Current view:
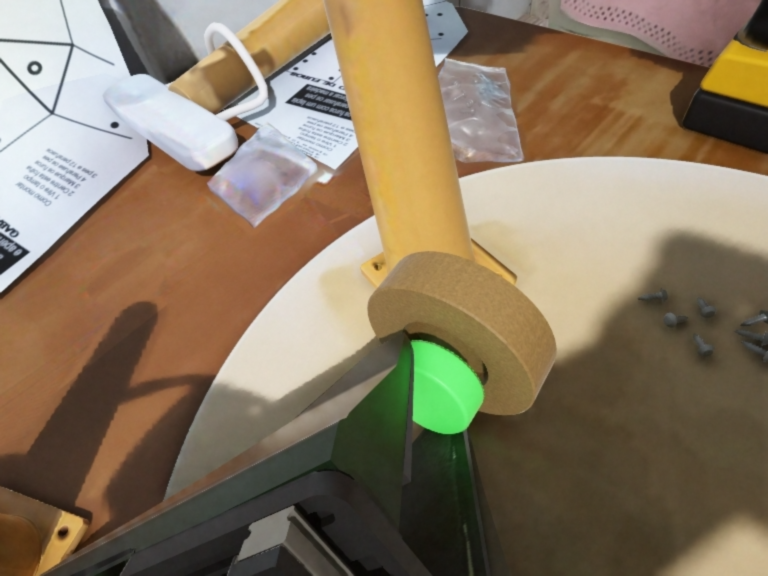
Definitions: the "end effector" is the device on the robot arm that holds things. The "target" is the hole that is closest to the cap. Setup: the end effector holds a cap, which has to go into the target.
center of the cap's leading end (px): (439, 376)
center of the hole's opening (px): (443, 355)
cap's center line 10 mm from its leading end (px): (424, 398)
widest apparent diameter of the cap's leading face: 99 px
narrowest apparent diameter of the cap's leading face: 50 px
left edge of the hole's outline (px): (403, 328)
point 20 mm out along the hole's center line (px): (414, 401)
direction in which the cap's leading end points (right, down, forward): [0.55, -0.61, 0.58]
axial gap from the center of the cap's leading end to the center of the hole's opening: 8.2 mm
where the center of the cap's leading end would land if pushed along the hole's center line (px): (451, 358)
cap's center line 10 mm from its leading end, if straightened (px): (424, 399)
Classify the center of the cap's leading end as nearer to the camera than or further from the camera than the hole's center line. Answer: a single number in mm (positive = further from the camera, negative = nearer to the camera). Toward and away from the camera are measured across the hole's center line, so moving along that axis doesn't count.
-1.7
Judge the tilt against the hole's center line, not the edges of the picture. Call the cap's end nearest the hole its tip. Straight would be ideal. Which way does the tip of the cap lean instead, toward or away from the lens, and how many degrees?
Away from the lens, 8°
